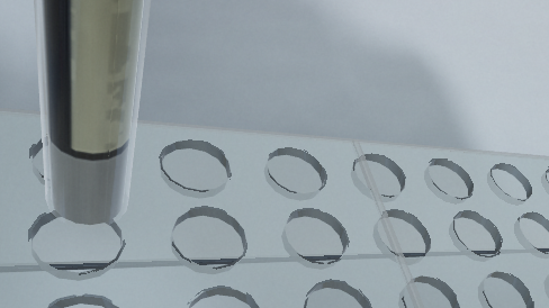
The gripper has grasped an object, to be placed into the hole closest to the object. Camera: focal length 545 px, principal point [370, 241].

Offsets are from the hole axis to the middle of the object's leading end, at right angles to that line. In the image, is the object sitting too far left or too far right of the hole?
Right
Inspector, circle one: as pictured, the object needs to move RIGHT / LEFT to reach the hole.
Left
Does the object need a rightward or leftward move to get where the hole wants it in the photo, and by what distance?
Leftward, 1 mm
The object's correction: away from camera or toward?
Away from the camera.
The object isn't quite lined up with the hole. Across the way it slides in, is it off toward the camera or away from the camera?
toward
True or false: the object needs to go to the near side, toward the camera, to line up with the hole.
False
